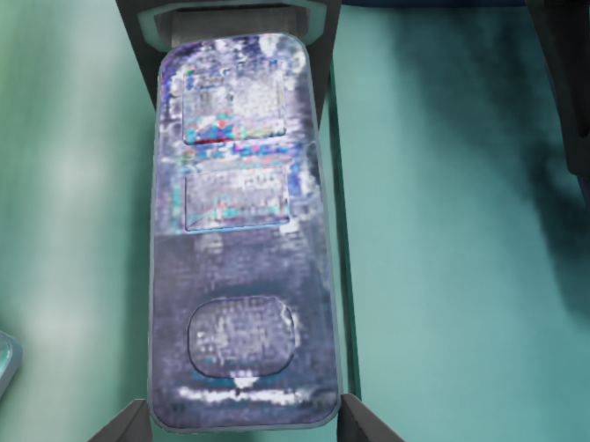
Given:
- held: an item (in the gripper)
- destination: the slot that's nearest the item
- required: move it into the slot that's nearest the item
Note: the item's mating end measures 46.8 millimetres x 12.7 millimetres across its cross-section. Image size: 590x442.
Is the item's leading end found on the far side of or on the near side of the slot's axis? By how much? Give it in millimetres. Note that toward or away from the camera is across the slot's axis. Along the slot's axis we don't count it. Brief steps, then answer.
Leading end at (233, 45), slot at (232, 26)
Gap along the axis ≈ 8.7 mm
Pushed straight in, it lands at (233, 25)
Its miss has a component of 1.5 px to the near side
Scale that way ≈ 2.51 px/mm
Offset = 1.5 / 2.51 = 0.6 mm
Final answer: 0.6 mm to the near side
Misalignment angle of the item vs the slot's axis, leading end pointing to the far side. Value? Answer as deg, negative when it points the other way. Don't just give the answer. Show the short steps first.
Leading end at (233, 45)
50 mm back along its center line: (238, 183)
If it were straight, that would be at (235, 181)
The difference has a component of 2.0 px to the far side
At about 1.77 px/mm, that's 2.0 / 1.77 = 1.1 mm
Its tail end leans asin(1.1 / 50) = 1° that way, so its leading end points to the near side
Final answer: -1
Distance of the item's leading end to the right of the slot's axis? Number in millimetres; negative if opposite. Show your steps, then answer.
Leading end at (233, 45), slot at (232, 26)
Gap along the axis ≈ 8.7 mm
Pushed straight in, it lands at (233, 25)
Its miss has a component of 0.2 px right
Scale that way ≈ 3.03 px/mm
Offset = 0.2 / 3.03 = 0.1 mm
Final answer: +0.1
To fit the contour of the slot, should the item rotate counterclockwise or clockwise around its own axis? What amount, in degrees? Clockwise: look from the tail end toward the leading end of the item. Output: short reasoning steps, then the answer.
Across its leading end, its midline runs from (180, 51) to (287, 39)
Matched to the slot, that would run from (179, 48) to (287, 42)
So it's rolled about 5° counterclockwise
Final answer: 5° clockwise
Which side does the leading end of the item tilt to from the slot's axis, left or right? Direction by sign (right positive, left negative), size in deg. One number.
-1
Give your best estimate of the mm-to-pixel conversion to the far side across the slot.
2.5
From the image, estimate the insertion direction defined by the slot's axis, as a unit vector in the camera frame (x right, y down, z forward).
[-0.03, -0.93, 0.35]
